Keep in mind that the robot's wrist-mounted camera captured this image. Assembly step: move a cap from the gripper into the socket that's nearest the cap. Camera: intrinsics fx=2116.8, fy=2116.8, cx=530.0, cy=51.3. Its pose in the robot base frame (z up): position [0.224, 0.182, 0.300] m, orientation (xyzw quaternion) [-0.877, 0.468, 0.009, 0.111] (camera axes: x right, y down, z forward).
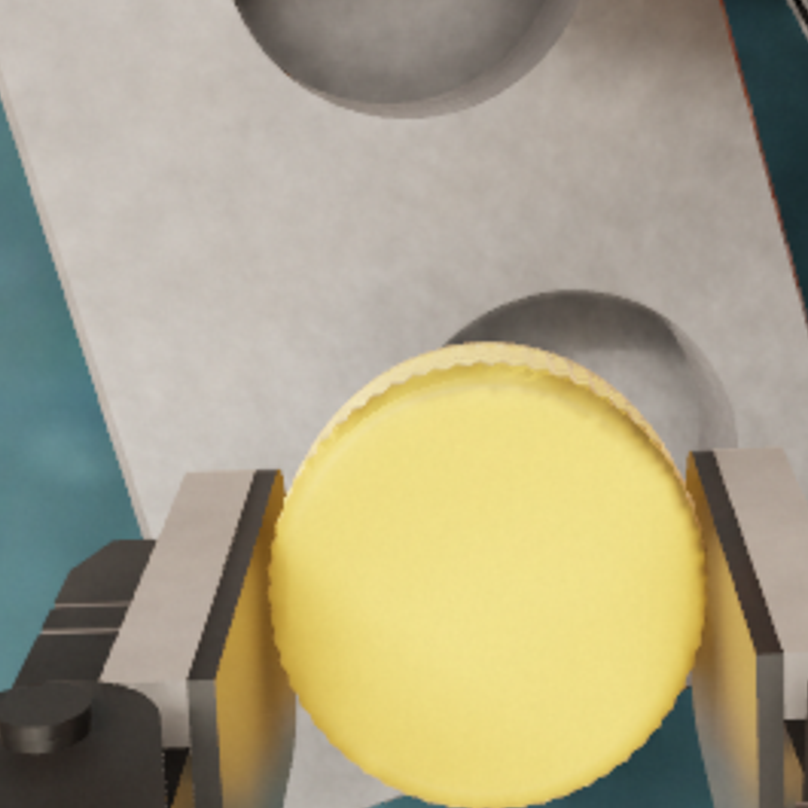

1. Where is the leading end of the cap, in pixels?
[488, 544]

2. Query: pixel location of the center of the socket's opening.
[565, 468]

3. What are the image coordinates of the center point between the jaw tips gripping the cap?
[490, 620]

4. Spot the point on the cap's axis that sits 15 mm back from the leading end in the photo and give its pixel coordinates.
[488, 575]

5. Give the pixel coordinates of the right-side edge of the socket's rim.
[738, 457]

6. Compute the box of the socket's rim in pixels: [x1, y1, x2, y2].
[386, 290, 738, 644]

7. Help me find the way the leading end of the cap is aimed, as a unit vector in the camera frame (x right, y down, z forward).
[-0.02, 0.09, 1.00]

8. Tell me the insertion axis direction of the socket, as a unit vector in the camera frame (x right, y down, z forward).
[-0.22, -0.09, 0.97]

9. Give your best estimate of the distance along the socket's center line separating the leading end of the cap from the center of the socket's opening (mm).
31

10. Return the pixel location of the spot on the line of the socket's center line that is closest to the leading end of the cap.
[657, 578]

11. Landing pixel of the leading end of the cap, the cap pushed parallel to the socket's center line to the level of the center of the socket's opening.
[420, 437]

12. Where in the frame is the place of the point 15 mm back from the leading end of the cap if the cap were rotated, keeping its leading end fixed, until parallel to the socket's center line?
[531, 612]

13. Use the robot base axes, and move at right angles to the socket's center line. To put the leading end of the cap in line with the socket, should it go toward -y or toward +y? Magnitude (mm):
12 mm -y

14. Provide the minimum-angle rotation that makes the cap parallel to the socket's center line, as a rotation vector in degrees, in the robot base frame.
[15, -2, 0]

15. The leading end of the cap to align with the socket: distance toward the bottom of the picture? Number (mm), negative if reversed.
4

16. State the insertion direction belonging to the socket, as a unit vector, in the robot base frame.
[0.04, 0.42, -0.90]

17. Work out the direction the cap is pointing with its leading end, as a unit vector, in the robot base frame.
[0.00, 0.17, -0.98]

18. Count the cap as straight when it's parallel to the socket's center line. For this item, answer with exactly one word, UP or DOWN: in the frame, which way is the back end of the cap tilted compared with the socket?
UP

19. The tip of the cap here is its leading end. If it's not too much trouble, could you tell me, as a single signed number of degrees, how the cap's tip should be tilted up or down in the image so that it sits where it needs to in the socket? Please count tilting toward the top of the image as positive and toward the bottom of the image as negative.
+10°

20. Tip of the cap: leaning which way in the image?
Right

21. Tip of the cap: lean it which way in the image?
Left

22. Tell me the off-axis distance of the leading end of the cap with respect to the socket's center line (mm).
14
